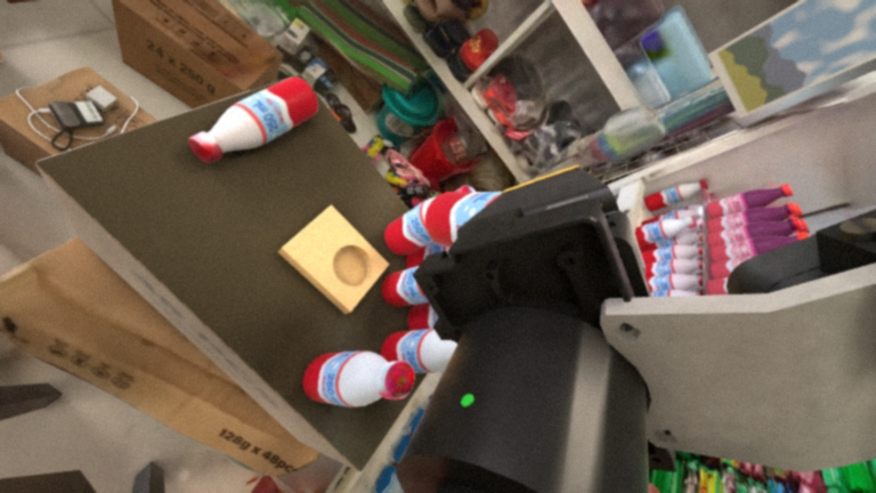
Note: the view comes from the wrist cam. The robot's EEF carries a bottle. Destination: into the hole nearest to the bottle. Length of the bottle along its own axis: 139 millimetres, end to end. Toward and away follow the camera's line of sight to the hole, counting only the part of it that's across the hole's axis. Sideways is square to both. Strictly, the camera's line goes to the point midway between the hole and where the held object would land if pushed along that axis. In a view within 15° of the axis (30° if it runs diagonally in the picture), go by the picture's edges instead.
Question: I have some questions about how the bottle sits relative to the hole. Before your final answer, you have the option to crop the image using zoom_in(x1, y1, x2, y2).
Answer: zoom_in(280, 120, 530, 370)
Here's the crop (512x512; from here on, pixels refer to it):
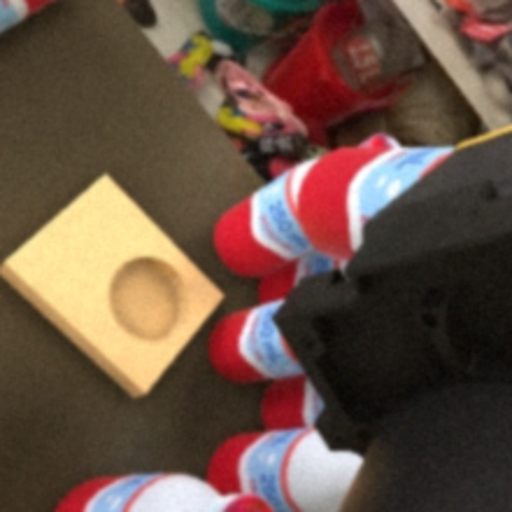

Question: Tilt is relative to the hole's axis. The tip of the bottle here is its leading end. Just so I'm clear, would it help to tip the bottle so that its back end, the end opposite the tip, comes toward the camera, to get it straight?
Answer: No

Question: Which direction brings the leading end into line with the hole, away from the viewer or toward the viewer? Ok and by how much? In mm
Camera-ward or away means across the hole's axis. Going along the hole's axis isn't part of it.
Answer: toward, 23 mm

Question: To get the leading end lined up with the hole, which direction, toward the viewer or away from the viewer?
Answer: toward

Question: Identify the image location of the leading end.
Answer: (343, 203)

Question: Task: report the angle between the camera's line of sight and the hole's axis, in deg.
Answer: 28°

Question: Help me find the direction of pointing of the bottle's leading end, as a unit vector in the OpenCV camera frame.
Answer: [-0.45, -0.14, 0.88]

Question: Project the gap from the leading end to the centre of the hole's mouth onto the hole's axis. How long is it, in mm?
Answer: Unclear from this far: roughly 128 to 169 mm. A closer look would settle it.

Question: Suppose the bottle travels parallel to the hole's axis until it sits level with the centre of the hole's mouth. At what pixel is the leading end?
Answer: (186, 288)

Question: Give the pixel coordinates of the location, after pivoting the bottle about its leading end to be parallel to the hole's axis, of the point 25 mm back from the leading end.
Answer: (382, 181)
